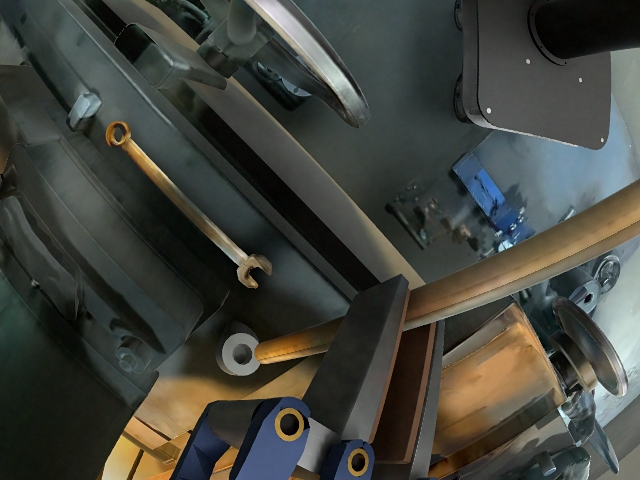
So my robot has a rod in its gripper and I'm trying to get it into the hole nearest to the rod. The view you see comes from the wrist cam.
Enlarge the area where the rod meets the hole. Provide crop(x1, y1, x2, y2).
crop(200, 320, 300, 420)
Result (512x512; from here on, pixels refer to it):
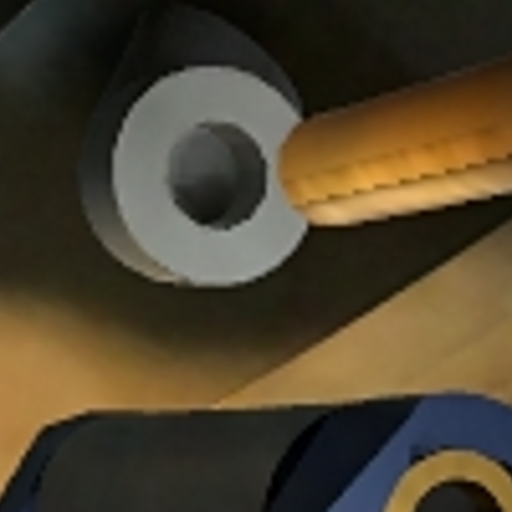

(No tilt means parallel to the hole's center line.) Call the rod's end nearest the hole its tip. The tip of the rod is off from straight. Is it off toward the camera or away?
toward

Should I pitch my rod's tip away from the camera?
Yes.

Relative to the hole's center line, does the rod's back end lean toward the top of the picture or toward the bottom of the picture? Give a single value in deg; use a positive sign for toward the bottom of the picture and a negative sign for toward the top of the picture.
-4

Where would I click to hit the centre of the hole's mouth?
[217, 175]

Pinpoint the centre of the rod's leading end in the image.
[327, 170]

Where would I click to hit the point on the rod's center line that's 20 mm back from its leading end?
[419, 147]

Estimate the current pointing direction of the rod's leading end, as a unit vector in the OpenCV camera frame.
[-0.62, 0.41, 0.67]

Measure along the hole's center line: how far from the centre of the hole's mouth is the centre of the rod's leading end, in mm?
33 mm

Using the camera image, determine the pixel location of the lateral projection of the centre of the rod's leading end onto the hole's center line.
[327, 165]

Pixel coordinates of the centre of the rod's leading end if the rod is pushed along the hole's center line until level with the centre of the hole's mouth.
[217, 179]

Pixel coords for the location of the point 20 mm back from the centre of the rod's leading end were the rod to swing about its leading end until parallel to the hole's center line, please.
[411, 163]

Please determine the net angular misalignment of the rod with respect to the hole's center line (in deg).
6
